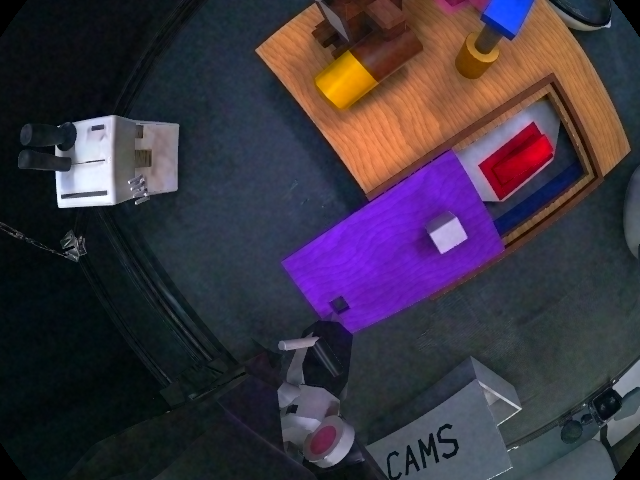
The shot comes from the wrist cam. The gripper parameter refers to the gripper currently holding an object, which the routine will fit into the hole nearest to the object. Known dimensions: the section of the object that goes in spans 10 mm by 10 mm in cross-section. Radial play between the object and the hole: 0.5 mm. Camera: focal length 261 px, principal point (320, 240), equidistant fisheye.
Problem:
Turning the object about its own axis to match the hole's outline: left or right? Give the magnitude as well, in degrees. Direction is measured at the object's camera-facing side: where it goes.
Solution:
9° right

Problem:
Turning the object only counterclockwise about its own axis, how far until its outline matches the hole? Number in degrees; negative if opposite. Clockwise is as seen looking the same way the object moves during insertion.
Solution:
-9

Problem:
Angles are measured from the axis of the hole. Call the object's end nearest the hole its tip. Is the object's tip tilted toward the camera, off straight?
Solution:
No.

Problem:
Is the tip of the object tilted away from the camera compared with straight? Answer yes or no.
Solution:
yes

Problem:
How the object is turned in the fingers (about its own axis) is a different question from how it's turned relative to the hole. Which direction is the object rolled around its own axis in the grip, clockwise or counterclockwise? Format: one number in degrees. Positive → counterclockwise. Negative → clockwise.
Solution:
9

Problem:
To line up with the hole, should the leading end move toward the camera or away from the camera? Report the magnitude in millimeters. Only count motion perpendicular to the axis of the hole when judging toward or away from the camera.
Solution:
7 mm away

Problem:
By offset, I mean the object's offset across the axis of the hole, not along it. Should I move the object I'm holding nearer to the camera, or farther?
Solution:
I should move it farther.
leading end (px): (333, 317)
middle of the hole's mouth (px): (339, 305)
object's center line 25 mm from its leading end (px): (327, 341)
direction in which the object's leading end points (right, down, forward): [0.17, -0.26, 0.95]
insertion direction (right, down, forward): [0.27, -0.26, 0.93]
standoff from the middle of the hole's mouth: 26 mm
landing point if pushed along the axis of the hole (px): (342, 298)
